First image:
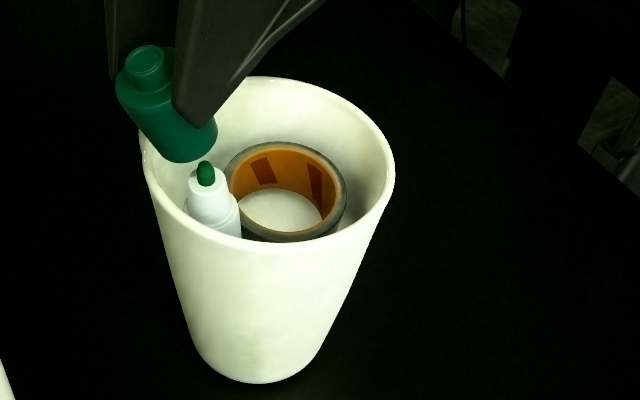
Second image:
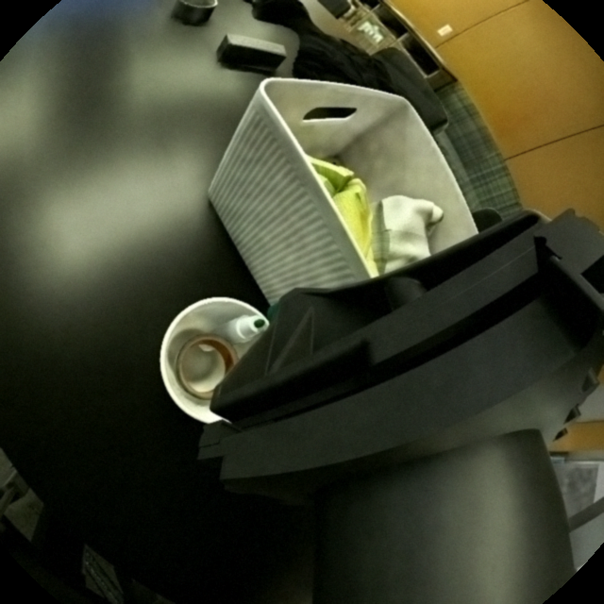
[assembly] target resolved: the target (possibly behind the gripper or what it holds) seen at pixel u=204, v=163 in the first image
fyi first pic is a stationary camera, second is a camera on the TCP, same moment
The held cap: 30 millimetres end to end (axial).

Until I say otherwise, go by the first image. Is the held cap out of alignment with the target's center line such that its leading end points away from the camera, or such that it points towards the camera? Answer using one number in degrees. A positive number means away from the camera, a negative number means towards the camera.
11

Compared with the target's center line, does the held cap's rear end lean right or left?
Left

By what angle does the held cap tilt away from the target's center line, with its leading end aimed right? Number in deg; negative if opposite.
17

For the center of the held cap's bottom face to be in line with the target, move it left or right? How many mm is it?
Right, 4.3 mm

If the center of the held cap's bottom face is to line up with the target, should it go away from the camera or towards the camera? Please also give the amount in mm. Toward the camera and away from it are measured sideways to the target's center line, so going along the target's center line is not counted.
Away, 0.5 mm
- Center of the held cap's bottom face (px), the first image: (187, 137)
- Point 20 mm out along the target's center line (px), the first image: (203, 108)
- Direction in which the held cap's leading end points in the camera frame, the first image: [0.16, 0.49, 0.86]
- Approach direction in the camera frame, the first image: [-0.12, 0.67, 0.73]
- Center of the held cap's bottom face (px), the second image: (277, 318)
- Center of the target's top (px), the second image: (262, 322)
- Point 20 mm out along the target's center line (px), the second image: (279, 319)
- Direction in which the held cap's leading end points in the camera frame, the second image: [-0.75, 0.34, 0.57]
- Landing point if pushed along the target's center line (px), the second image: (268, 320)
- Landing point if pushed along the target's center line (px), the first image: (189, 165)
